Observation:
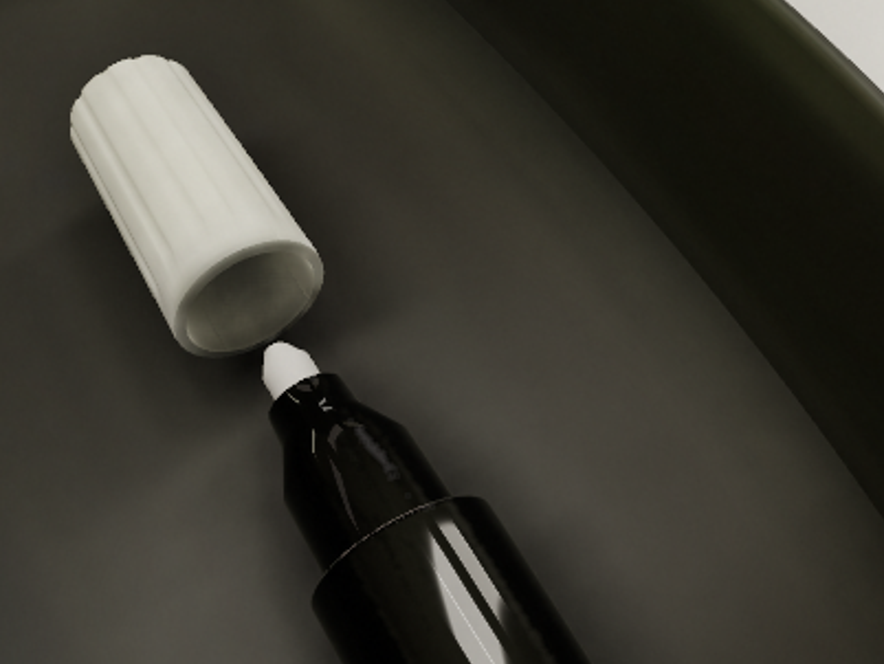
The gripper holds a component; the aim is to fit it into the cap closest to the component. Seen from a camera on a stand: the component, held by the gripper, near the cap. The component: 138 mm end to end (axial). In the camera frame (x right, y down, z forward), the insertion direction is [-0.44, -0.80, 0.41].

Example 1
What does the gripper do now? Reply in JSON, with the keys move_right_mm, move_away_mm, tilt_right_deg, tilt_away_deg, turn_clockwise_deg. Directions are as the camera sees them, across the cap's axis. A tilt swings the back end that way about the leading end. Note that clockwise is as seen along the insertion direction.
{"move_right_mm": 0.3, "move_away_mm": -1.5, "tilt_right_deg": -1, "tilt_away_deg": 0, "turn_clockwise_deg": 0}
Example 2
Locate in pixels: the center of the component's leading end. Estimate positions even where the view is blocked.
(272, 346)
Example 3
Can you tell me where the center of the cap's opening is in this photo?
(251, 303)
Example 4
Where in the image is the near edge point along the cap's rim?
(229, 266)
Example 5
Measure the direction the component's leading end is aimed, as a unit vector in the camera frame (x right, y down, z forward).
[-0.45, -0.80, 0.41]
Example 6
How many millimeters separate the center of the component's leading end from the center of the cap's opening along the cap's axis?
4 mm
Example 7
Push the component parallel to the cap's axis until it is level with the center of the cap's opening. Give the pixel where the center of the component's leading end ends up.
(253, 314)
